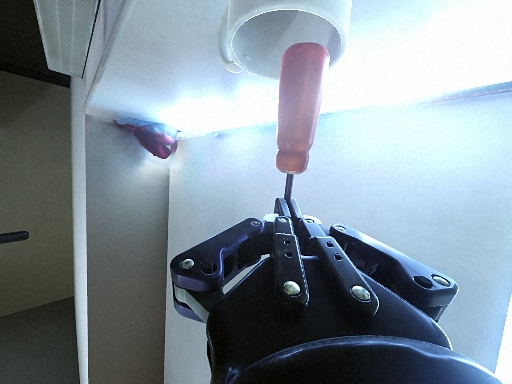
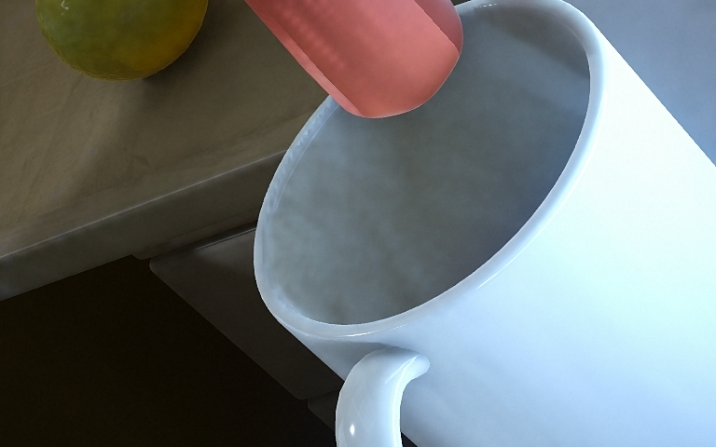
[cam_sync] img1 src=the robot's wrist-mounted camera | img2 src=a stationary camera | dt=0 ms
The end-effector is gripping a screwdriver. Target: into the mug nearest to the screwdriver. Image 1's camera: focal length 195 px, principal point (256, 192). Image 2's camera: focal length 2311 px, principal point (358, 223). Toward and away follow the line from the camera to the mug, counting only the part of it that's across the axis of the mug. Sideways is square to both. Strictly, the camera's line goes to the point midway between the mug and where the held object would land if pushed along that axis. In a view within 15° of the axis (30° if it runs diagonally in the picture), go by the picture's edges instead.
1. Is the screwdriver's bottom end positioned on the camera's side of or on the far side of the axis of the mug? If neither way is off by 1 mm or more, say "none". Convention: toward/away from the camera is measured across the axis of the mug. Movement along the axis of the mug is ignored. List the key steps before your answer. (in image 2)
Image 2: leading end at (404, 62), mug at (420, 158)
Image 1: leading end at (305, 51), mug at (284, 54)
Let g be the gap along the axis, d the offset away from image 2's camera, and s the offset to the right in image 2
s ≈ 11.7 mm
In image 2 it looks 17.2 mm out along the axis: 0.83 g + 0.56 d - 0.01 s = 17.2
In image 1 it looks -1.7 mm out along the axis: 0.87 g - 0.49 d + 0.09 s = -1.7
Solving: g = 7.8 mm, d = 19.4 mm
Answer: far side
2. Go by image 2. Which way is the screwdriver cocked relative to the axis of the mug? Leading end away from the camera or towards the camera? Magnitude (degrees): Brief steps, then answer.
If it were straight, the screwdriver would be seen about 58° from end-on
It's seen about 49° from end-on
Its back end leans 58 - 49 = 9° towards the camera, so its leading end points away from the camera
Answer: away, 9°
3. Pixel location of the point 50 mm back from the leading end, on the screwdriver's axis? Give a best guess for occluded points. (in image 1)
(296, 125)
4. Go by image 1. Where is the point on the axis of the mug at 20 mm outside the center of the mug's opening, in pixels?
(282, 80)
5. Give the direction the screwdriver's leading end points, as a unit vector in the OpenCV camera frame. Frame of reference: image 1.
[0.08, -0.96, -0.25]
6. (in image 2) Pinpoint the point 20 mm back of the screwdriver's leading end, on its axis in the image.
(355, 9)
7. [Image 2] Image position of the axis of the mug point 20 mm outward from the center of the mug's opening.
(364, 100)
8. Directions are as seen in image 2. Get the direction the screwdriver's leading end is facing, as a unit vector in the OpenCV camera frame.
[0.53, 0.50, 0.69]
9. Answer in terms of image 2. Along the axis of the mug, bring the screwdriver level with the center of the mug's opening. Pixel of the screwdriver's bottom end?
(425, 84)
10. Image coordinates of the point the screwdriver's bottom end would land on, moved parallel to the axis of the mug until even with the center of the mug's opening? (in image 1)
(307, 39)
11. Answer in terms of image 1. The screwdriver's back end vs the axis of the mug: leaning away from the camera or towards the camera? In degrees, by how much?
away, 9°
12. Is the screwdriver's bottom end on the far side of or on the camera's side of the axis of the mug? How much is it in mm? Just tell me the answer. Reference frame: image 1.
camera's side, 16.2 mm
